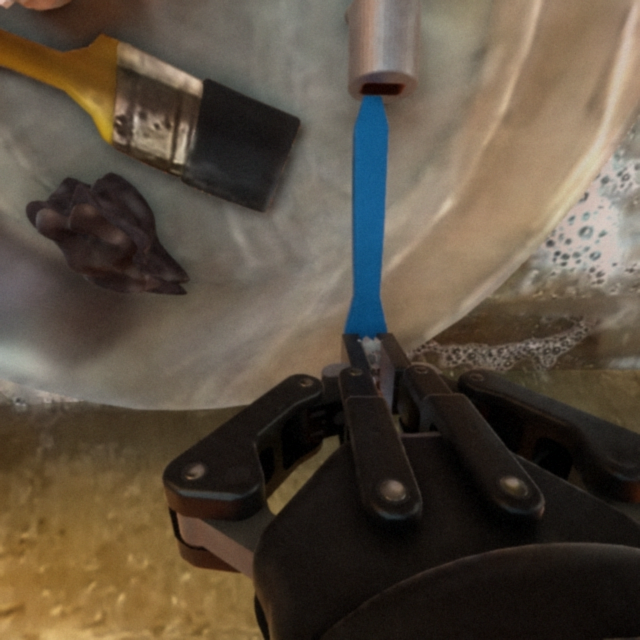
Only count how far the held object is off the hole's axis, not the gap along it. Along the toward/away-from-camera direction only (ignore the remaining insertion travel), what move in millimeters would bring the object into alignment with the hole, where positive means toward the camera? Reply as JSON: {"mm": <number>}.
{"mm": 2.1}
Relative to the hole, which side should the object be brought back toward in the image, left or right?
Right
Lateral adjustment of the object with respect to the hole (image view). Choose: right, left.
Right
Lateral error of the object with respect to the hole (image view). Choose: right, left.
Left
